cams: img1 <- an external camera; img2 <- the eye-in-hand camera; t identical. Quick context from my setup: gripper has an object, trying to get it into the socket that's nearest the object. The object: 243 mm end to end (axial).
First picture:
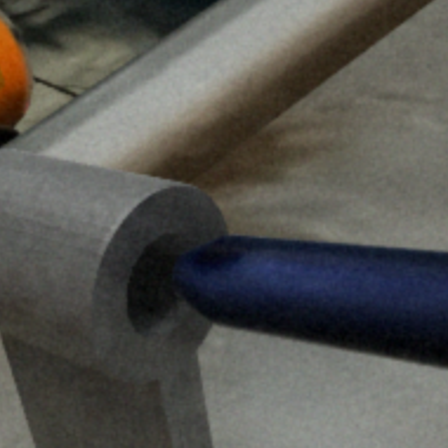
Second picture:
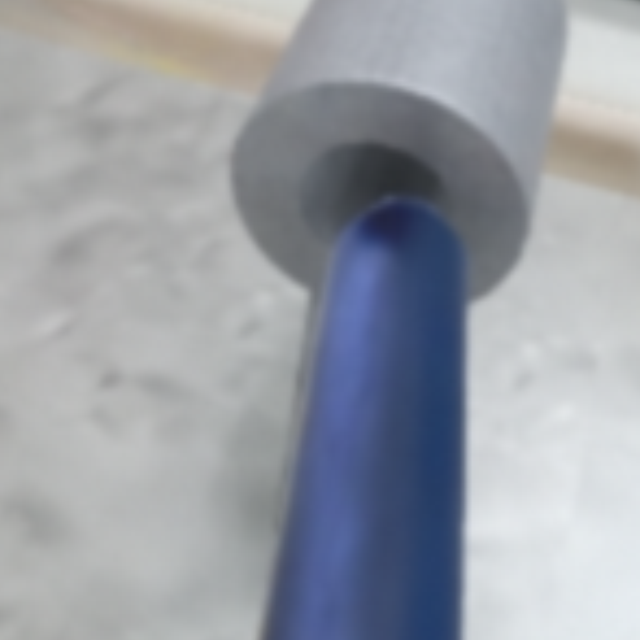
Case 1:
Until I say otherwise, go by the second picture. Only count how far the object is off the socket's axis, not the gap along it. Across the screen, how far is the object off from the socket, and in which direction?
2.3 mm to the right
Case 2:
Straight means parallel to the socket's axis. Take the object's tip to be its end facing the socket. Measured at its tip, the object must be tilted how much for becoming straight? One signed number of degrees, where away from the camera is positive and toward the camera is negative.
-4°
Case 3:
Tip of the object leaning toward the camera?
No
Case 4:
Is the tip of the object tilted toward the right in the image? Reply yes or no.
no
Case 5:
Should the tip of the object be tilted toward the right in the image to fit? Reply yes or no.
yes
